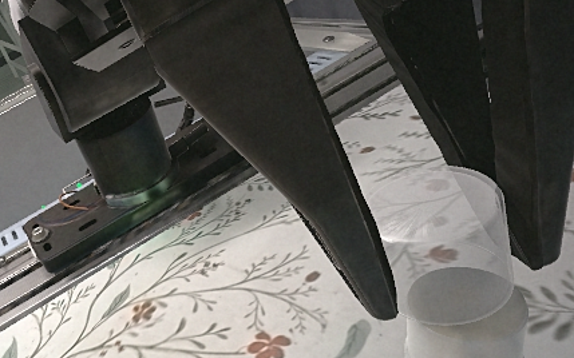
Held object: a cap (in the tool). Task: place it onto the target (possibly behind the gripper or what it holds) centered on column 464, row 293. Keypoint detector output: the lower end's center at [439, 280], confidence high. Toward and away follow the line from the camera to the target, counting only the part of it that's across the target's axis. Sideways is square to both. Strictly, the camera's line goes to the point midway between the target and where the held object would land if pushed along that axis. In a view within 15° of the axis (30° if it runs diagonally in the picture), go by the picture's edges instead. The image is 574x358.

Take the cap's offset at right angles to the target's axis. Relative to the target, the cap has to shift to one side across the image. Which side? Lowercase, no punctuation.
right

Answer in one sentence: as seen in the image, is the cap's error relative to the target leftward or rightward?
Its error is leftward.

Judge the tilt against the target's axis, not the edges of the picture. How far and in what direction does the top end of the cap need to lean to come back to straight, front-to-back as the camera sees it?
4.5° away from the camera

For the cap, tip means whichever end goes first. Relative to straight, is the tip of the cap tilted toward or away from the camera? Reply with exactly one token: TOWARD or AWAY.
AWAY

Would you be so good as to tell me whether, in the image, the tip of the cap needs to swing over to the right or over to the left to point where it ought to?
It needs to swing 6.5° over to the left.

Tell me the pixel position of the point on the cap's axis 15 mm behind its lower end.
[430, 236]

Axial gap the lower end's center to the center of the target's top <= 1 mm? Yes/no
No

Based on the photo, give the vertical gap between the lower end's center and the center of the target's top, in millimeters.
6.7

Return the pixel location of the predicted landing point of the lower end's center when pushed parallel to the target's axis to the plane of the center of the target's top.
[439, 298]

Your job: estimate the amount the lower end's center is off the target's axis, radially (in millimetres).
5.3
